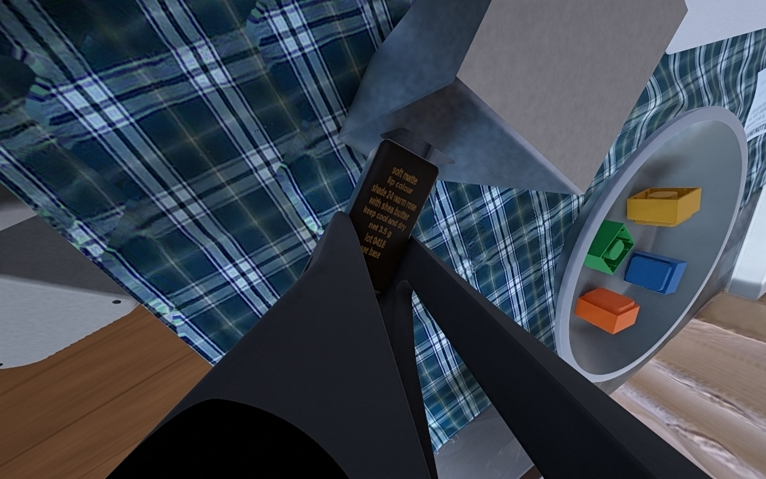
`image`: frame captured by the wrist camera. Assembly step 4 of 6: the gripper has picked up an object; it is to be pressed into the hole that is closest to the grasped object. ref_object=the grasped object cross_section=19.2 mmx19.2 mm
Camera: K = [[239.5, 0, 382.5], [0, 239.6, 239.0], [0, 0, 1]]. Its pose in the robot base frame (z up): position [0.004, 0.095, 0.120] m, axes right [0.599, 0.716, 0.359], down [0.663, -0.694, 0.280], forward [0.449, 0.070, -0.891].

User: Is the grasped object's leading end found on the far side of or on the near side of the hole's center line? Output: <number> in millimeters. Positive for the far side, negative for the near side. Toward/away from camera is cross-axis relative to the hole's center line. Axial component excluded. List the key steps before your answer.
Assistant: Leading end at [405, 156], hole at [415, 148]
Gap along the axis ≈ 3.6 mm
Pushed straight in, it lands at [410, 145]
Its miss has a component of 0.4 px to the near side
Scale that way ≈ 0.93 px/mm
Offset = 0.4 / 0.93 = 0.4 mm
=> -0.4
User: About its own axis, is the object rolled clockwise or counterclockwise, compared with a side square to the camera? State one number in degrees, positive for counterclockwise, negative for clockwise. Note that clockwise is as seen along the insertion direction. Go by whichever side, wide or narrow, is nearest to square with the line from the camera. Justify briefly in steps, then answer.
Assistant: Across its leading end, its midline runs from [378, 141] to [430, 170]
Square to the camera, that would run from [377, 143] to [432, 169]
So it's rolled about 13° clockwise
=> -13
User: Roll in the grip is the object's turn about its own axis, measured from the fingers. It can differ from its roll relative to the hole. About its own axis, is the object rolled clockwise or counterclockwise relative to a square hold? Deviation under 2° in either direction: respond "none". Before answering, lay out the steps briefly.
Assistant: Across its leading end, its midline runs from [378, 141] to [430, 170]
Square in the fingers, that would run from [379, 140] to [428, 170]
So it's rolled about 7° counterclockwise
=> Counterclockwise
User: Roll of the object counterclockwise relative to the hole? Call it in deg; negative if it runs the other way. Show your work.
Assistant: Across its leading end, its midline runs from [378, 141] to [430, 170]
Matched to the hole, that would run from [379, 140] to [427, 170]
So it's rolled about 10° counterclockwise
=> +10
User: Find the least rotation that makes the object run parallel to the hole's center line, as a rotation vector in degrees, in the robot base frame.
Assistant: [1, 1, 0]
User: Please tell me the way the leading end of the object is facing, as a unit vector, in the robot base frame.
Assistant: [-0.39, 0.92, -0.03]
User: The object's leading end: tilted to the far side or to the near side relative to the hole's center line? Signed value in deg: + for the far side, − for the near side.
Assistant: +1
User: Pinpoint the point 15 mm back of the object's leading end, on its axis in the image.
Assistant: [385, 201]
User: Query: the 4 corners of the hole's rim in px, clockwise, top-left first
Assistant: [377, 135], [404, 126], [458, 164], [423, 164]
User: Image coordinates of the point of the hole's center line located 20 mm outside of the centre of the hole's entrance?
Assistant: [388, 207]
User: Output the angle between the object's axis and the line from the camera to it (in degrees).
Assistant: 76
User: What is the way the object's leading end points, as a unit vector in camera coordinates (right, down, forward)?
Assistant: [0.42, -0.91, -0.09]
